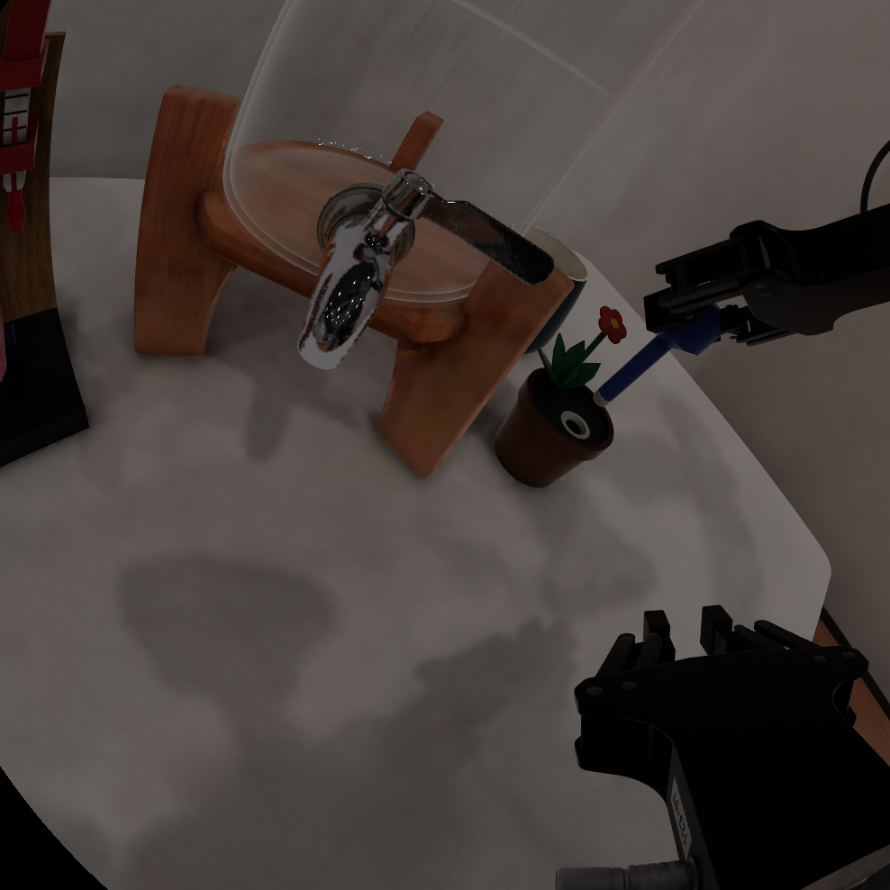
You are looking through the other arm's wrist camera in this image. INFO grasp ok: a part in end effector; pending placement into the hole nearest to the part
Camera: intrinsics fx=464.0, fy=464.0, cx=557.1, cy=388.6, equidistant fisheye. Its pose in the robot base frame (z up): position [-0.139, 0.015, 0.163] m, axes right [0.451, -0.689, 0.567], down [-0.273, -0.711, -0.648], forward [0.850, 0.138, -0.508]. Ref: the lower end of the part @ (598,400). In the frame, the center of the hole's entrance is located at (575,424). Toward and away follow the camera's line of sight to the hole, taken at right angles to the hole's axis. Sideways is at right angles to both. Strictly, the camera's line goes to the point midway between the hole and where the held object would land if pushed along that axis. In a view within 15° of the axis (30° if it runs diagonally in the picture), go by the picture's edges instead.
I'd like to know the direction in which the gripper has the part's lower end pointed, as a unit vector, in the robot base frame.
[0.06, 0.07, -1.00]

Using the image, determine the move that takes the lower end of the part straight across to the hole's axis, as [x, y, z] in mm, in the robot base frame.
[0.1, -0.2, 0.0]

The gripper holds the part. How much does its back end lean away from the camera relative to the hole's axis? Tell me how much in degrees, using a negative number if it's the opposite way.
-4

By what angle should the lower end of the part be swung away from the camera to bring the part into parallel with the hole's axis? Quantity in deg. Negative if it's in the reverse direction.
-4

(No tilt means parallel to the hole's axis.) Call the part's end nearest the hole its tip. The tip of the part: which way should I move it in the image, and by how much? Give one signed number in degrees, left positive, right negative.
-4°

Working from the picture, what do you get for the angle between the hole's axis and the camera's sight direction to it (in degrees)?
58°

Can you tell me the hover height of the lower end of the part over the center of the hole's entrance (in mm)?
23.0 mm

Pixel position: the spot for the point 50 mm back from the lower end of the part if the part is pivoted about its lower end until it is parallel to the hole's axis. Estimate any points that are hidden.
(653,342)

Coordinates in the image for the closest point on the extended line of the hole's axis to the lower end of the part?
(598,401)

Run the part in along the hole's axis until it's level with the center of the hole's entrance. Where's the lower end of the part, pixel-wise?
(575,424)
